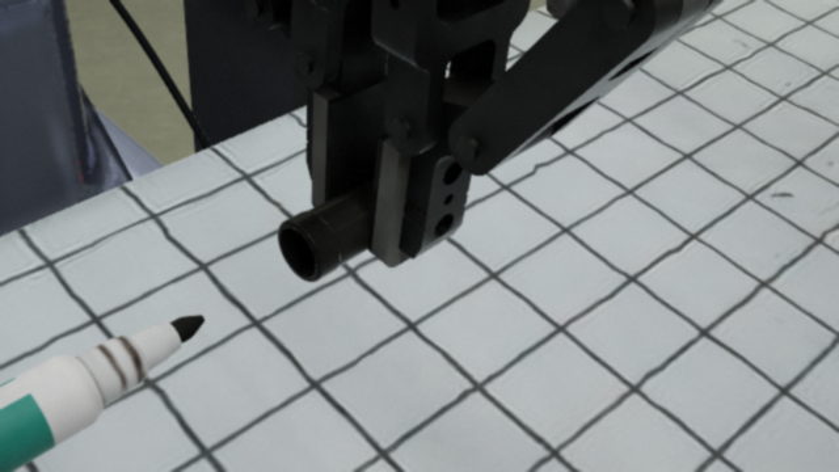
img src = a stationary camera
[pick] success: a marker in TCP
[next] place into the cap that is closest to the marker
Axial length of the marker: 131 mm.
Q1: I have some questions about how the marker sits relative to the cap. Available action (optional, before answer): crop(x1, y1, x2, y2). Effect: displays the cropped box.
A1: crop(80, 170, 350, 440)
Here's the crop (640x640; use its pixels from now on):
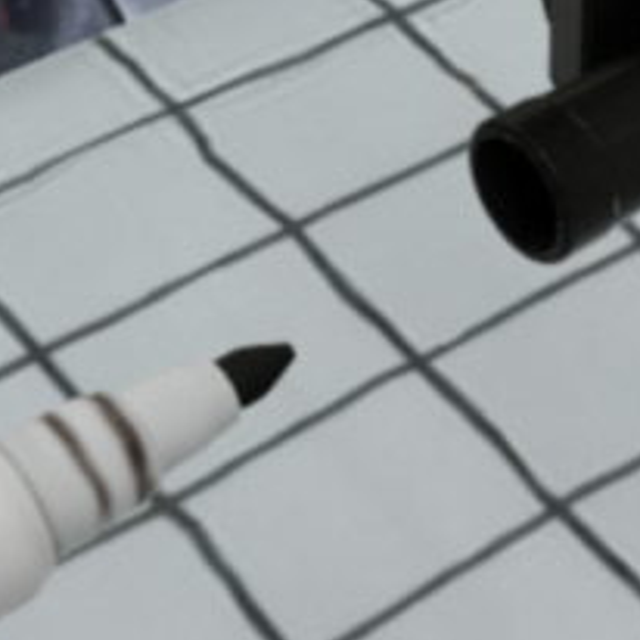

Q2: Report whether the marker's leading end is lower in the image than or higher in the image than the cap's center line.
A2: lower

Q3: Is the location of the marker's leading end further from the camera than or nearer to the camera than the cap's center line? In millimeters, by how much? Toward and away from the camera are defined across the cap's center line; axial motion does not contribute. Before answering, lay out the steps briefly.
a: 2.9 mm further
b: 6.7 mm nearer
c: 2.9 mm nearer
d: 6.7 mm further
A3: Leading end at (291, 349), cap at (516, 195)
Gap along the axis ≈ 25.5 mm
Pushed straight in, it lands at (501, 233)
Its miss has a component of 31.7 px further from the camera
Scale that way ≈ 4.7 px/mm
Offset = 31.7 / 4.7 = 6.7 mm
Answer: d

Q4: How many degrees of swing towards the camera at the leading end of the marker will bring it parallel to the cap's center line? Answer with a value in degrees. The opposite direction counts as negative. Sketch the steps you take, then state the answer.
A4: If it were straight, the marker would be seen about 68° from end-on
It's seen about 68° from end-on
Its tail end leans 68 - 68 = 0°
Answer: 0

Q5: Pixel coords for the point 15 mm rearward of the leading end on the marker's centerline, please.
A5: (154, 426)

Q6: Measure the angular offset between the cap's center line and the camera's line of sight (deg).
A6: 62

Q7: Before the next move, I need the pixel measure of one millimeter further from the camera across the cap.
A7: 4.8

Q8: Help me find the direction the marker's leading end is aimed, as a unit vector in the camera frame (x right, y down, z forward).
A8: [0.70, -0.42, 0.58]

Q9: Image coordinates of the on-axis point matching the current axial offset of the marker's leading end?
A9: (302, 311)

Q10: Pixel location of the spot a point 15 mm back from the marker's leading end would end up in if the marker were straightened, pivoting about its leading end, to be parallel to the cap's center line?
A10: (154, 425)
